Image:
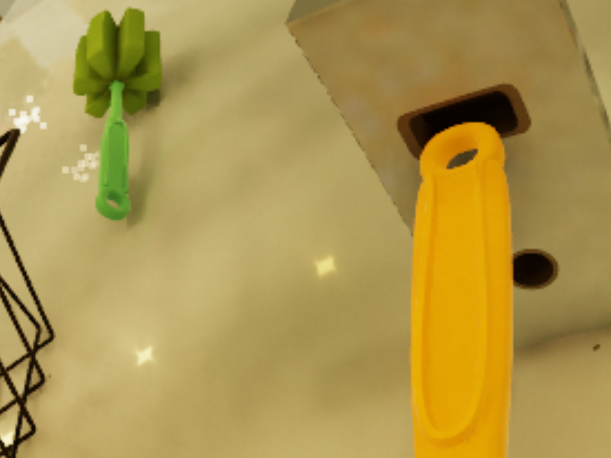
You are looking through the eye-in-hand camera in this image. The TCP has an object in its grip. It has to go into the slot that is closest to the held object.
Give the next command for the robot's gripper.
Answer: Shift the object 2.0 mm to the near side. Then slide it straight in.

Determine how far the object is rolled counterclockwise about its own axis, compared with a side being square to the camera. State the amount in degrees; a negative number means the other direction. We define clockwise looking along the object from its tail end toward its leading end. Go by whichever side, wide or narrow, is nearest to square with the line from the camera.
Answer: +22

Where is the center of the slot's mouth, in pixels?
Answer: [463, 122]

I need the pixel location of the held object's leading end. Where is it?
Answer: [462, 133]

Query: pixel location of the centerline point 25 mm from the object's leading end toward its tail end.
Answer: [461, 190]

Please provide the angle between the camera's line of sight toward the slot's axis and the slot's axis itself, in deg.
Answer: 29°

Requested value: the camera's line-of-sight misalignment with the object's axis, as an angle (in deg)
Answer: 30°

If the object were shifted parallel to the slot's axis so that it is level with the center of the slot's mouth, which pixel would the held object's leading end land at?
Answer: [462, 130]

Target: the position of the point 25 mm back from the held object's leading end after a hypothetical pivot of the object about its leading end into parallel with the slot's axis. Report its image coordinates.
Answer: [460, 190]

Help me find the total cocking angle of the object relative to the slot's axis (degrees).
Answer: 0°
